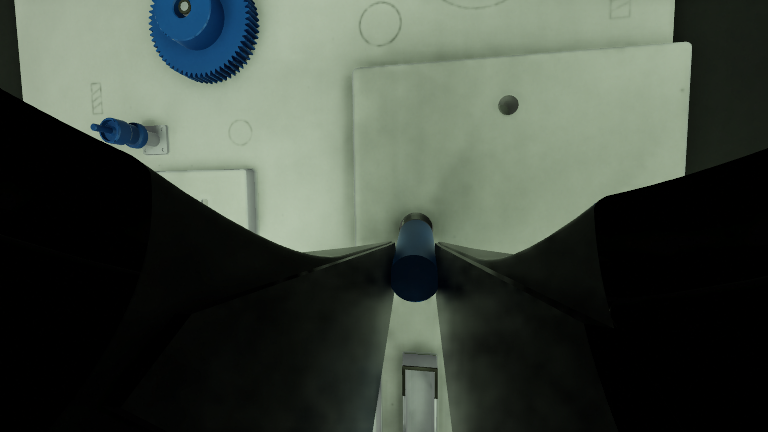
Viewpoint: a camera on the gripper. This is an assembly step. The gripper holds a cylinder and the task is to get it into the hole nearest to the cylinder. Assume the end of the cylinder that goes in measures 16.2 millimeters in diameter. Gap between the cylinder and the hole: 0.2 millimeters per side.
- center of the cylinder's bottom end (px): (415, 234)
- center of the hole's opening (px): (416, 229)
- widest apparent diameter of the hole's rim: 33 px
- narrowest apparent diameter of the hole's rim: 32 px
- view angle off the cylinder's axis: 16 degrees
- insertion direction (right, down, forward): [0.14, -0.06, 0.99]
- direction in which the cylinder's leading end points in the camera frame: [0.13, -0.22, 0.97]
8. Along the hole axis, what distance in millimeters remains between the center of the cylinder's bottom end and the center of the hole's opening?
Unclear from nearly end-on: about 3 to 19 mm. A side view would help.
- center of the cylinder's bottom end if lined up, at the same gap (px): (415, 230)
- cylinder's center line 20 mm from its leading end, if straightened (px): (414, 240)
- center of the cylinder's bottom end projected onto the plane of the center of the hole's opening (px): (416, 233)
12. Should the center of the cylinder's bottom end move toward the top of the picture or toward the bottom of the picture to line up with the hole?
up
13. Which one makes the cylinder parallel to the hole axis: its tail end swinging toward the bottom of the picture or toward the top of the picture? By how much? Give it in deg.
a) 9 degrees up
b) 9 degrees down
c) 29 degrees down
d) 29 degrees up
a
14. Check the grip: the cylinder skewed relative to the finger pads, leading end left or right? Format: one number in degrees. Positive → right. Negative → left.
0
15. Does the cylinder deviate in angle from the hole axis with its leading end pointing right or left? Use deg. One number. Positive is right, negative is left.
-1
